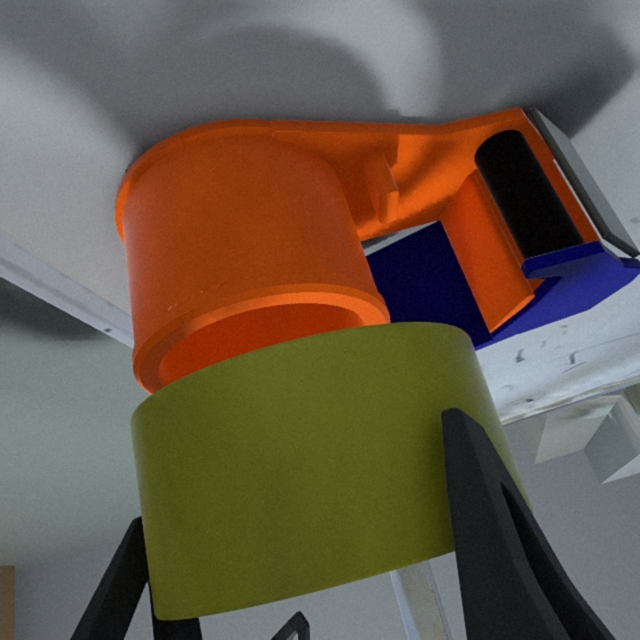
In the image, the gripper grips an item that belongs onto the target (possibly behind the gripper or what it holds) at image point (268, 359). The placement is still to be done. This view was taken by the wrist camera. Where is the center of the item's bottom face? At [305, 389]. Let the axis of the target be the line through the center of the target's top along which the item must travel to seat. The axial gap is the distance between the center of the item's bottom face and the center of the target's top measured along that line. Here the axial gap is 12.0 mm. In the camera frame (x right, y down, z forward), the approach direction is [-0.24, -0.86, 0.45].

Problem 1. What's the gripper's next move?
Swing the item's back end 7 degrees towards the camera, pivoting on its leading end. Shift the item 8 mm left. Then push it straight on.
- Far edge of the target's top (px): [280, 401]
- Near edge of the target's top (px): [249, 296]
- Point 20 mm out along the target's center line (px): [282, 424]
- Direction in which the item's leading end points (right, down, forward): [-0.24, -0.91, 0.33]
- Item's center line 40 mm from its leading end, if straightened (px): [342, 537]
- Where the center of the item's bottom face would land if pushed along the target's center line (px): [296, 351]
